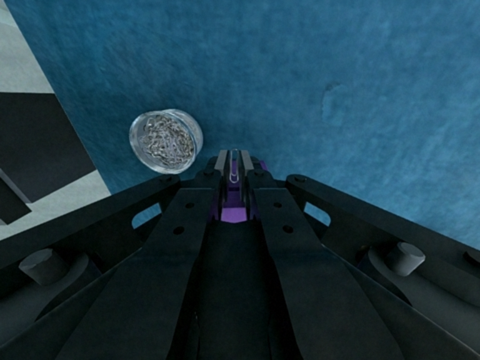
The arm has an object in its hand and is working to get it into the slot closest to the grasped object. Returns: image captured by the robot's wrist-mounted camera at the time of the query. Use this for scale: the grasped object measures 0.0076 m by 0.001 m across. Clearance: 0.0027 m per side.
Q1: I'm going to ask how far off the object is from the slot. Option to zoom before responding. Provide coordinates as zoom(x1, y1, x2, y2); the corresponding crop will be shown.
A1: zoom(190, 140, 290, 240)
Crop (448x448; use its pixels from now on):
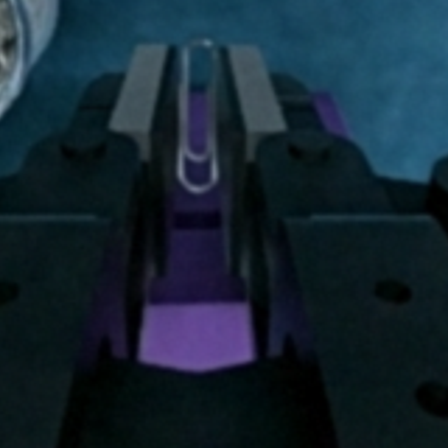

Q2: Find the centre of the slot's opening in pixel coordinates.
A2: [188, 220]

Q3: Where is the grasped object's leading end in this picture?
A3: [197, 191]

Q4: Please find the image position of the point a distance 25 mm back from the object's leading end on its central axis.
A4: [197, 60]

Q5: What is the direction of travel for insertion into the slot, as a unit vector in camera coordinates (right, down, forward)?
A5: [0.00, 0.87, 0.50]

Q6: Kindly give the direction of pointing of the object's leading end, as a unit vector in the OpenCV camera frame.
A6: [-0.02, 0.93, 0.36]

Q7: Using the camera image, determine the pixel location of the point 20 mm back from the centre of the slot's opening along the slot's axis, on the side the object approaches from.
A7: [185, 127]

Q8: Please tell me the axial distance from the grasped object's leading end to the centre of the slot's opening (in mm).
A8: 6.4 mm

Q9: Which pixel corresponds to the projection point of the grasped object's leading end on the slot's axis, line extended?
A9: [187, 192]

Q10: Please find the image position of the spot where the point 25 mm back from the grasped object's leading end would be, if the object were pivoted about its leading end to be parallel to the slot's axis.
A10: [194, 66]

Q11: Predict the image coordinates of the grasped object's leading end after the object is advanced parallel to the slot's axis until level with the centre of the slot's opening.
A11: [198, 219]

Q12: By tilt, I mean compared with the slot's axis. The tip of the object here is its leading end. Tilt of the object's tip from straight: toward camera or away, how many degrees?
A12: Toward, 9°

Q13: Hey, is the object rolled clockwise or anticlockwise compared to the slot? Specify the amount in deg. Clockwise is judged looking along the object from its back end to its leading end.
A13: Hard to tell from this view: somewhere between 29 degrees clockwise and 2 degrees anticlockwise. A closer look or another angle would help.

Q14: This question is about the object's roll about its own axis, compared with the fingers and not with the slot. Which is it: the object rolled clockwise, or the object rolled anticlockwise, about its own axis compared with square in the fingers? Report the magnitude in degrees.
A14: Can't tell exactly from this view: somewhere between 20 degrees clockwise and 11 degrees anticlockwise. I'd look again from closer, or from another side.

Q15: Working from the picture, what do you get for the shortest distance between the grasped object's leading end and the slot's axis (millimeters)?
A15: 1.9 mm
